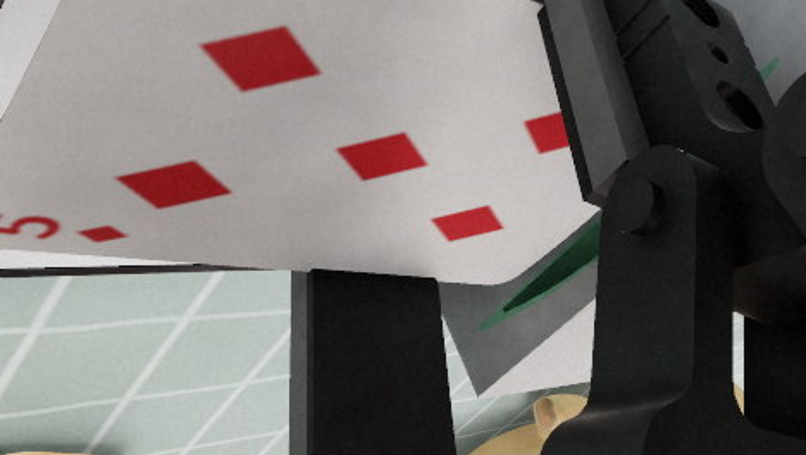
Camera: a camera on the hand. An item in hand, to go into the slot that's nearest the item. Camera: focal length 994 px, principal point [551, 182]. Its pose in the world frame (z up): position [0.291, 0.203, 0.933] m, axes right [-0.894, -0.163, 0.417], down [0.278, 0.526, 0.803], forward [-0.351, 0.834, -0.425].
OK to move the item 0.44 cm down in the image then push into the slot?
Not yet. Tilt the item's tail end 5° down in the image and 4° towards the camera, pivoting on its leading end. Then make that move, and push it straight in.
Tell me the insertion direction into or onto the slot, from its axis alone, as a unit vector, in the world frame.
[-0.85, 0.53, 0.00]
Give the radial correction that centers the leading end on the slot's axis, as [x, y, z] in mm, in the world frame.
[1.2, 1.9, 3.9]
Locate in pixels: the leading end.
[610, 193]
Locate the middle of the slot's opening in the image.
[617, 222]
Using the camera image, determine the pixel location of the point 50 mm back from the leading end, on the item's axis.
[331, 142]
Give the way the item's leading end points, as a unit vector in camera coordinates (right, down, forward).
[0.71, 0.13, 0.69]
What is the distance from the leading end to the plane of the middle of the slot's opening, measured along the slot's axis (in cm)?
0.14 cm
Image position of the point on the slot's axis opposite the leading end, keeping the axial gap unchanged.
[612, 222]
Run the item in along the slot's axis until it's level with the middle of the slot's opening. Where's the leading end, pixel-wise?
[615, 193]
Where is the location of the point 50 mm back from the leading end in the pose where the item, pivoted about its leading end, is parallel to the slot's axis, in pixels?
[343, 179]
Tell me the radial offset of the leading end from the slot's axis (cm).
0.45 cm
